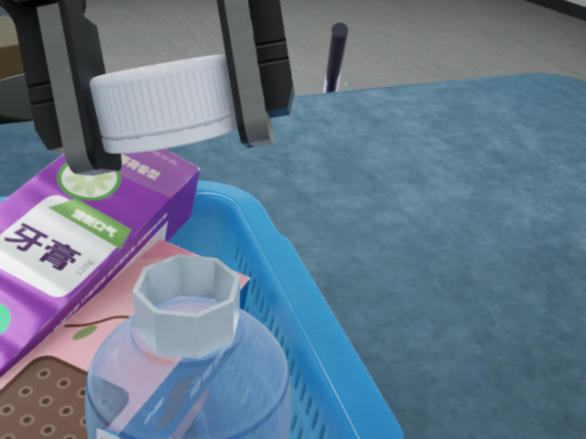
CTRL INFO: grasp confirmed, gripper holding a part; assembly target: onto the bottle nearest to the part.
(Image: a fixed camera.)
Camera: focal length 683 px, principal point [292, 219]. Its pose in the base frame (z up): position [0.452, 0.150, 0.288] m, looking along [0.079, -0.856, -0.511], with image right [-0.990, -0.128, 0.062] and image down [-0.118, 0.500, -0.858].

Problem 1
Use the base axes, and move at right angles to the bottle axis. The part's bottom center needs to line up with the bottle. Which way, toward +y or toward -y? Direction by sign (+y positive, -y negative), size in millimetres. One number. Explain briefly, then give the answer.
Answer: Move to the right ≈ 2.4 mm, along [-0.96, -0.28, 0.00]
Move further from the camera ≈ -8.8 mm, along [0.28, -0.96, 0.00]
y: 2.4 × -0.28 + -8.8 × -0.96 = 7.8 mm
Answer: 7.8
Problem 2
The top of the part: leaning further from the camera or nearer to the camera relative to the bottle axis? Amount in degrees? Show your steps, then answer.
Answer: If it were straight, the part would be seen about 66° from end-on
It's seen about 83° from end-on
Its top leans 83 - 66 = 17° further from the camera, so its bottom points nearer to the camera
Answer: further, 17°
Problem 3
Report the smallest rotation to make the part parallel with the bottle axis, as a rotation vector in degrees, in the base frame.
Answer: [-13, -15, 0]
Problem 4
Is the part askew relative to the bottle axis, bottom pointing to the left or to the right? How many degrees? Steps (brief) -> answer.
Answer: Bottom at [174, 137]
10 mm back along its center line: [165, 95]
If it were straight, that would be at [173, 97]
The difference has a component of 8.0 px to the left
At about 4.36 px/mm, that's 8.0 / 4.36 = 1.8 mm
Its top leans asin(1.8 / 10) = 10° that way, so its bottom points to the right
Answer: right, 10°
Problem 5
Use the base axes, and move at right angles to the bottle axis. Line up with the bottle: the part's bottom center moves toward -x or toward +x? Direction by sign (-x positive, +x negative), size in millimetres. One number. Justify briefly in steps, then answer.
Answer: Move to the right ≈ 2.4 mm, along [-0.96, -0.28, 0.00]
Move further from the camera ≈ -8.8 mm, along [0.28, -0.96, 0.00]
x: 2.4 × -0.96 + -8.8 × 0.28 = -4.8 mm
Answer: 4.8
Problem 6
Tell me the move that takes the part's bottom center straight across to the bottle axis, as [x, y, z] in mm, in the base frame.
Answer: [-4.7, 7.8, 0.0]
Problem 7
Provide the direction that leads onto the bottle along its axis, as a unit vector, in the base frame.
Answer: [0.00, 0.00, -1.00]
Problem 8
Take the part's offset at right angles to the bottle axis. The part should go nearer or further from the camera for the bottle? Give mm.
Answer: Nearer, 8.8 mm.
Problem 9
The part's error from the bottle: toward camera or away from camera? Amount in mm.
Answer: Away from camera, 8.8 mm.
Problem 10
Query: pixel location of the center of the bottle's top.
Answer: [187, 283]
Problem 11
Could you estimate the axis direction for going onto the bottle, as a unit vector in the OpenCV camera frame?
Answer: [-0.06, 0.86, 0.51]
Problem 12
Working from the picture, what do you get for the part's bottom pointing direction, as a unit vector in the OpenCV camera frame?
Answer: [0.16, 0.95, 0.27]
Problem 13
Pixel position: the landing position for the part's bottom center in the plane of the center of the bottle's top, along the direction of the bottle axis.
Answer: [178, 264]
